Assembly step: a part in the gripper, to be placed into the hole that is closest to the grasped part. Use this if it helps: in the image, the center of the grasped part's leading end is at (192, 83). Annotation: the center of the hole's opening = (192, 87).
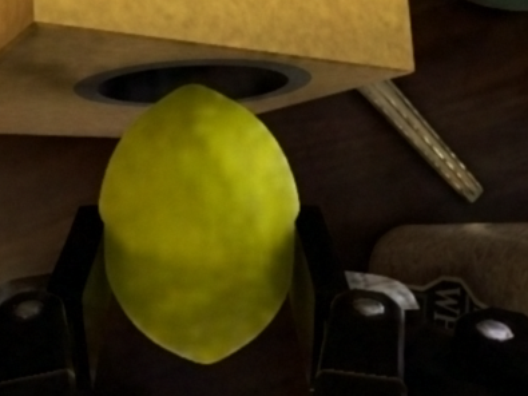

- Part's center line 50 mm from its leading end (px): (201, 298)
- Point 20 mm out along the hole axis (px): (196, 165)
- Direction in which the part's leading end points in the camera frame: [-0.05, -1.00, 0.00]
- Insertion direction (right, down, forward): [-0.05, -0.99, 0.14]
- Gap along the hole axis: 2 mm
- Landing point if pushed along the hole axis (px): (191, 74)
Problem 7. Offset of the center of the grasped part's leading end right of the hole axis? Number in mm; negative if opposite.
0
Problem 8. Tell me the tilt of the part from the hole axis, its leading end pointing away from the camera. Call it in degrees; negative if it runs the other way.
-8
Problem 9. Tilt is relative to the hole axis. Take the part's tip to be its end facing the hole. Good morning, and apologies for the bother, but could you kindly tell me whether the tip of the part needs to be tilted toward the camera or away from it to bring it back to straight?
Away
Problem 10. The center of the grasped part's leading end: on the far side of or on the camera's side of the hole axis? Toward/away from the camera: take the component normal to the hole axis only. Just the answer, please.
Camera's side
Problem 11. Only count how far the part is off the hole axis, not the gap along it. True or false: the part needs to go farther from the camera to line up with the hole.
True
